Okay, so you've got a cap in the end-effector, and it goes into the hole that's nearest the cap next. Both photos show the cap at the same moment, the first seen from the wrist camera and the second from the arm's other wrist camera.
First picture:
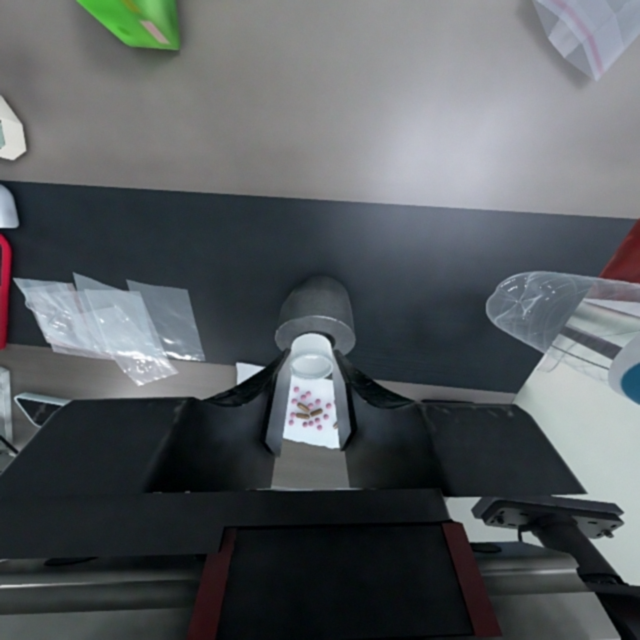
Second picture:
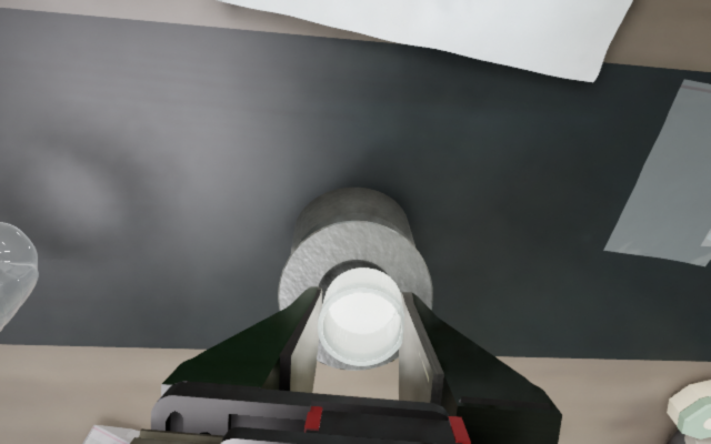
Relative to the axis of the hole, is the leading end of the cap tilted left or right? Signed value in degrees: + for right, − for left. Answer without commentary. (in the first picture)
-2

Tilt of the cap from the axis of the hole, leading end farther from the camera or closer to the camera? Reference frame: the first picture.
Farther

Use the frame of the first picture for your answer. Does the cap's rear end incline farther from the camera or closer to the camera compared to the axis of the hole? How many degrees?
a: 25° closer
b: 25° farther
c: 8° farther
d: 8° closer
d

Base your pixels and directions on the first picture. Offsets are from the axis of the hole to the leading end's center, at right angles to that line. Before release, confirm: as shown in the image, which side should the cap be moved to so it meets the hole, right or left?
Right

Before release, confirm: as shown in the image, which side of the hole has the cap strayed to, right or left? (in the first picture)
Left
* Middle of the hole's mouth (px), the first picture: x=315, y=343
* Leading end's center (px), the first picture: x=311, y=346
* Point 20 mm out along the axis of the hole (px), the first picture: x=314, y=365
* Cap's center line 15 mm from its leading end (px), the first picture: x=311, y=361
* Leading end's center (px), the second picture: x=363, y=301
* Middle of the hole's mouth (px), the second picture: x=355, y=297
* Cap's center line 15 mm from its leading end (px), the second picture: x=362, y=319
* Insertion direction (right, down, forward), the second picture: [-0.01, -0.13, 0.99]
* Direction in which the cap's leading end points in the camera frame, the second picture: [0.03, -0.27, 0.96]
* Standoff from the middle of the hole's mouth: 3.5 mm
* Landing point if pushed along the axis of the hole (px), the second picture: x=362, y=298
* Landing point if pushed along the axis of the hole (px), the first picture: x=311, y=342

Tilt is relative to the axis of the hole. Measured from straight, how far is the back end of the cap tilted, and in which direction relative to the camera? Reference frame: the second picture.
8°, away from the camera

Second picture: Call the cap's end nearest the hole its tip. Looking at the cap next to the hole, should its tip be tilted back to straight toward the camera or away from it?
Its tip should be tilted back away from the camera.
